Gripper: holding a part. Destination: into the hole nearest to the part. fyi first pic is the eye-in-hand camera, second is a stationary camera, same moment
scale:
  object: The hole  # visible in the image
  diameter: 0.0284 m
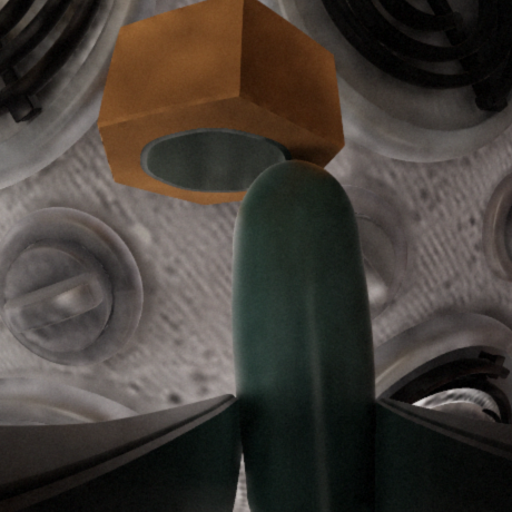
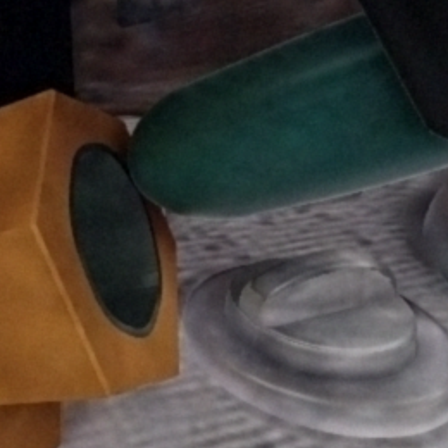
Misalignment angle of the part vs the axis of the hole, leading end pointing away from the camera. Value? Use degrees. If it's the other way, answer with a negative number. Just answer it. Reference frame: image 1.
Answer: 3.9
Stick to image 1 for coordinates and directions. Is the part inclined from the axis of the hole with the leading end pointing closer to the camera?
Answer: no
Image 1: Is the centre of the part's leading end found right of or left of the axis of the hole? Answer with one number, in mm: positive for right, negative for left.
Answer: 15.2
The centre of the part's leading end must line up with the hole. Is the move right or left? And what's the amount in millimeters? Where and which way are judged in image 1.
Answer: left, 15.2 mm
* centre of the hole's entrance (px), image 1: (216, 166)
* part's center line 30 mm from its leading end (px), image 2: (315, 113)
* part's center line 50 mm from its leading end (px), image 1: (309, 433)
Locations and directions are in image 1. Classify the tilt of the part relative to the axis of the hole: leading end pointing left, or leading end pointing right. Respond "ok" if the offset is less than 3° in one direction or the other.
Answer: ok
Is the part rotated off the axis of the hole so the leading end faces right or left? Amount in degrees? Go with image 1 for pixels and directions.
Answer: right, 0.3°
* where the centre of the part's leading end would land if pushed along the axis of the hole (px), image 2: (130, 174)
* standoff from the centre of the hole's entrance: 0.7 mm
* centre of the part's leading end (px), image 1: (292, 165)
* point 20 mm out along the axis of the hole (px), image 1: (215, 266)
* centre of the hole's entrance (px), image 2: (119, 235)
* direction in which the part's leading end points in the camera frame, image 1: [-0.06, -0.91, 0.40]
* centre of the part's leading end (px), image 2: (134, 173)
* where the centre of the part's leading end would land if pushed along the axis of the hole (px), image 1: (292, 162)
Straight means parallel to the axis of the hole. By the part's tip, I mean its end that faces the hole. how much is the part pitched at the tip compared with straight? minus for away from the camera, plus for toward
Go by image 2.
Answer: -2.3°
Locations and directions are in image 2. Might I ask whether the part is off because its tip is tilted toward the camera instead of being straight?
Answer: No
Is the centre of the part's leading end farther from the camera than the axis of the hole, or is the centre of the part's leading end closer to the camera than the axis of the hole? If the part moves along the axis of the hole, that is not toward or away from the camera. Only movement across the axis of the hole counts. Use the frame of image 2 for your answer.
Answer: farther
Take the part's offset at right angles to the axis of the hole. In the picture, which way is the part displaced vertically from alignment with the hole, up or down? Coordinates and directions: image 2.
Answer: Up
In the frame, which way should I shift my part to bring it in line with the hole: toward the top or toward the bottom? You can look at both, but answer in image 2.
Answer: bottom
